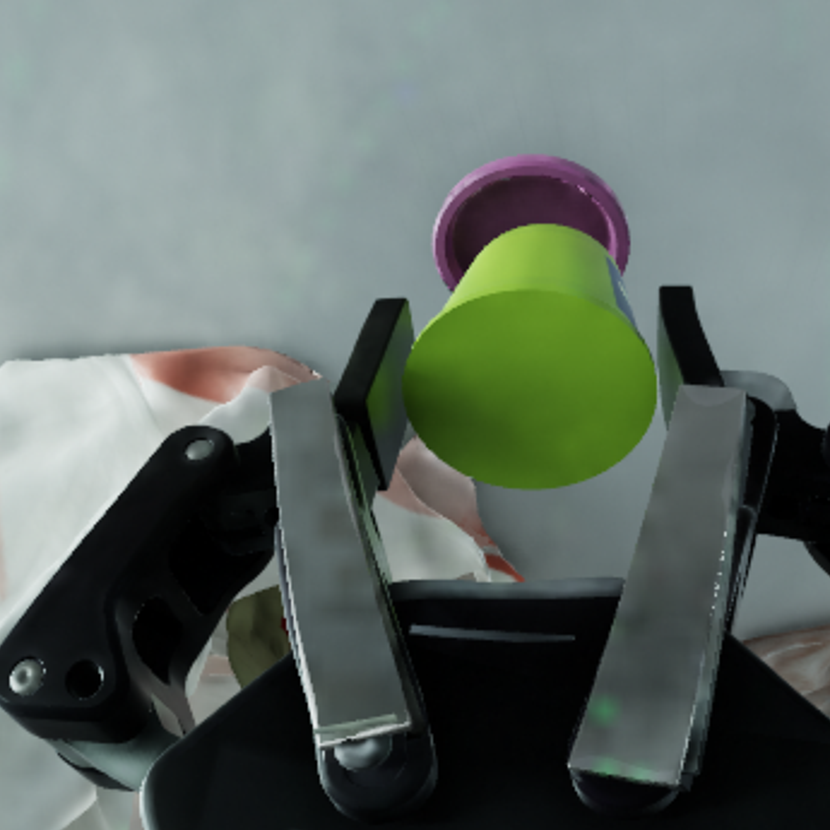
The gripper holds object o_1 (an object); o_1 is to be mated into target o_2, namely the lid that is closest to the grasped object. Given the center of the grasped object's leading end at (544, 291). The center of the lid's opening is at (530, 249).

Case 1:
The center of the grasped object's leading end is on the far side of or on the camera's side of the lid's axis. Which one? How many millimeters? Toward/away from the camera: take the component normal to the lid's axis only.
4 mm to the far side
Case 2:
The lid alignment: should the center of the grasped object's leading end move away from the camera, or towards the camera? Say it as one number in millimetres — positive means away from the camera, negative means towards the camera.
-4
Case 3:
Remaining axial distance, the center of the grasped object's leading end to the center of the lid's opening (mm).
13 mm
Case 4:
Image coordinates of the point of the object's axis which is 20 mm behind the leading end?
(542, 329)
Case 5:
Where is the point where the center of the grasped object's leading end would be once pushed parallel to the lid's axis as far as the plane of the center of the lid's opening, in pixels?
(545, 265)
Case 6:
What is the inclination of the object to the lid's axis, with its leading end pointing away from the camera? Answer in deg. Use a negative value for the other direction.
6.2
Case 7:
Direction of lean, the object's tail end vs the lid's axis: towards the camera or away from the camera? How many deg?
6.2° towards
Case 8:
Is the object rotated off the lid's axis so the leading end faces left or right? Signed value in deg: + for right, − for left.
0.8
